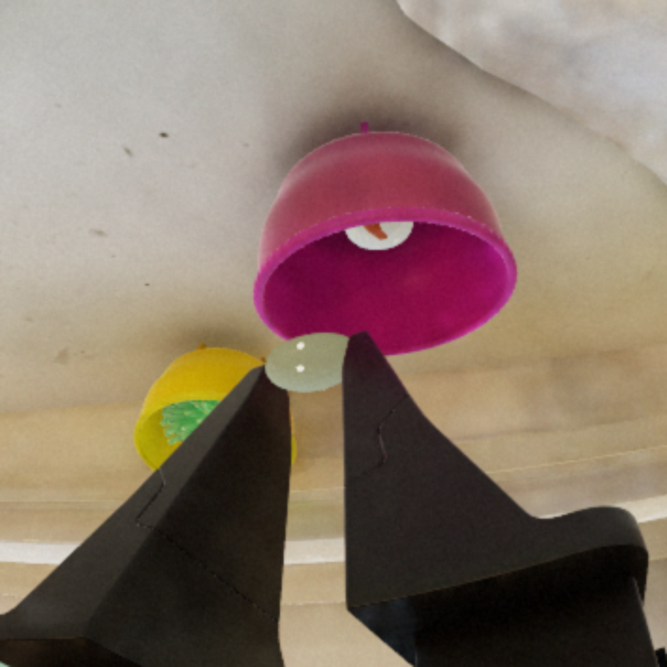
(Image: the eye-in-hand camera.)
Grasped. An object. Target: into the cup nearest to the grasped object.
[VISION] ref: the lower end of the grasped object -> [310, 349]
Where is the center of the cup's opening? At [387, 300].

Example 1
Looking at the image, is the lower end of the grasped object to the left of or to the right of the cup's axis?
Left

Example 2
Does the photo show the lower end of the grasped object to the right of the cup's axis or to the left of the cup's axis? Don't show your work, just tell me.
Left

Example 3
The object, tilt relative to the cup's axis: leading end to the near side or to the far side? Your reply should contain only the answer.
Near side

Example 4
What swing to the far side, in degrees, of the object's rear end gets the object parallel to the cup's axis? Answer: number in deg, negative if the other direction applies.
-2

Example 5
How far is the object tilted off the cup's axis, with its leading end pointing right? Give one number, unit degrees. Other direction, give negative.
-8

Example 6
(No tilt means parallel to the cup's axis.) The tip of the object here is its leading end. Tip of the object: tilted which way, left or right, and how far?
8° to the left
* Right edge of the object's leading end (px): [355, 340]
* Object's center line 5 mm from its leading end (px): [314, 371]
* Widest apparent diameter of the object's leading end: 91 px
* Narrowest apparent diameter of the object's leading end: 38 px
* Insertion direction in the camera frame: [-0.04, -0.90, 0.44]
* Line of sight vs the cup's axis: 59°

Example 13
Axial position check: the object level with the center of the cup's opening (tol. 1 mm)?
No
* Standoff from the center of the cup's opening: 11.1 mm
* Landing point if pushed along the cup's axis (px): [308, 304]
